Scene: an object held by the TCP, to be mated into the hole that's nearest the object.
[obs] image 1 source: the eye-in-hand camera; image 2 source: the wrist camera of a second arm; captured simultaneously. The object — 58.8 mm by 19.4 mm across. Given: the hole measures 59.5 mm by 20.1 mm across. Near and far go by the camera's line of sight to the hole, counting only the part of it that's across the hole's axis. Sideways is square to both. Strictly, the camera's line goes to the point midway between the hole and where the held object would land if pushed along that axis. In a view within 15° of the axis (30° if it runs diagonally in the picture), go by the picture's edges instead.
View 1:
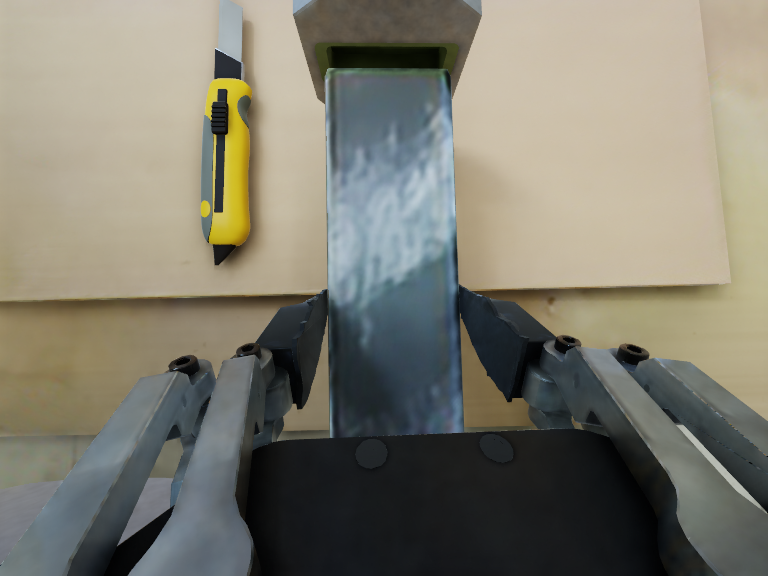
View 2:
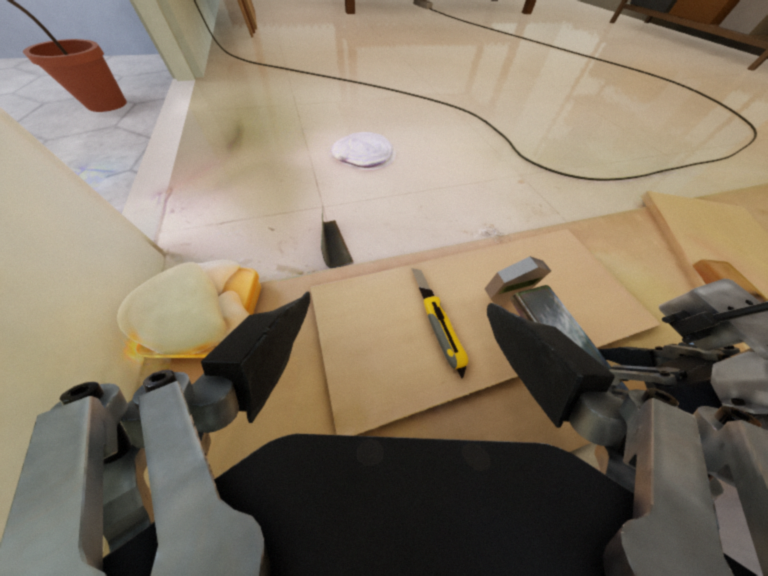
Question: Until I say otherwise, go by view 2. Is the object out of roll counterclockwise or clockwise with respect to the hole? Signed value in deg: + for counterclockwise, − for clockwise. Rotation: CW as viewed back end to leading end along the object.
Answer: -0.7

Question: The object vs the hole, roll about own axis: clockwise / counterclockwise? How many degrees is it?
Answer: Clockwise, 0.7°

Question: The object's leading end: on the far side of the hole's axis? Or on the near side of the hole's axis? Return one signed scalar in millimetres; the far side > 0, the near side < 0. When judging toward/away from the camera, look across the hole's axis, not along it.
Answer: -5

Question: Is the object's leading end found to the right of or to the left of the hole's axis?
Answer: Right

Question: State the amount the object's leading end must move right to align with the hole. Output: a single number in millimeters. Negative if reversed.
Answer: -4

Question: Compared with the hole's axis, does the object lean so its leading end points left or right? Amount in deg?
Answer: Right, 0.4°
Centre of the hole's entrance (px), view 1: (386, 65)
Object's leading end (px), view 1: (387, 80)
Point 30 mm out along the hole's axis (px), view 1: (387, 120)
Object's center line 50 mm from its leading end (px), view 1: (389, 180)
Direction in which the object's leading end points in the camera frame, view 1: [-0.02, -1.00, 0.05]
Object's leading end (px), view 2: (528, 291)
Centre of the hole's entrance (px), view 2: (520, 285)
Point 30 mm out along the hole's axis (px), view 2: (531, 302)
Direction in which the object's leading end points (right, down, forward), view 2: [-0.30, -0.83, 0.48]
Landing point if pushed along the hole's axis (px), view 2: (522, 283)
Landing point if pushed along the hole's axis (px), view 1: (386, 53)

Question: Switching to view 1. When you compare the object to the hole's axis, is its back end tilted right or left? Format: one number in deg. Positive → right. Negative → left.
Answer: +0.4
